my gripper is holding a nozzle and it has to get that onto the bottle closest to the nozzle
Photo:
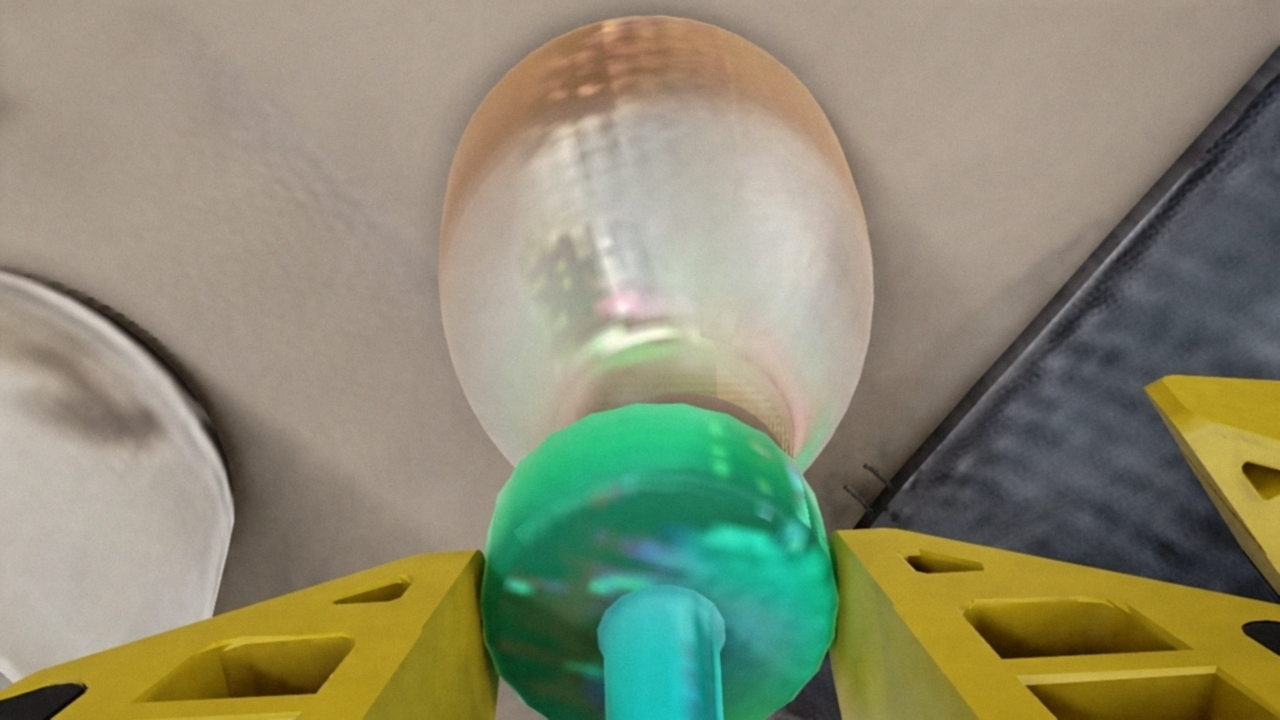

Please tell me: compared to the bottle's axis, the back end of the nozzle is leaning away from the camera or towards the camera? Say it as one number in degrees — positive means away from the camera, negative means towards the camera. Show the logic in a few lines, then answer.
Leading end at (655, 542)
20 mm back along its center line: (665, 695)
If it were straight, that would be at (666, 697)
The difference has a component of 2.2 px towards the camera
At about 9.19 px/mm, that's 2.2 / 9.19 = 0.2 mm
Its back end leans asin(0.2 / 20) = 1° that way, so its leading end points away from the camera
Answer: -1
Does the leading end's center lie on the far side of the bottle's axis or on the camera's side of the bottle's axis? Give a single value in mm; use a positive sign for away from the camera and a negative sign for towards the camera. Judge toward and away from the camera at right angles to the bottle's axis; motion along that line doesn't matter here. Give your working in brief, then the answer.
Leading end at (655, 542), bottle at (678, 490)
Gap along the axis ≈ 12.4 mm
Pushed straight on, it lands at (649, 471)
Its miss has a component of 21.6 px towards the camera
Scale that way ≈ 7.76 px/mm
Offset = 21.6 / 7.76 = 2.8 mm
Answer: -2.8
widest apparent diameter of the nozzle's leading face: 332 px
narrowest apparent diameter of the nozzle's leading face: 269 px
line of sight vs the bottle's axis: 35 deg
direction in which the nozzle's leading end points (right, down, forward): [-0.03, -0.46, 0.89]
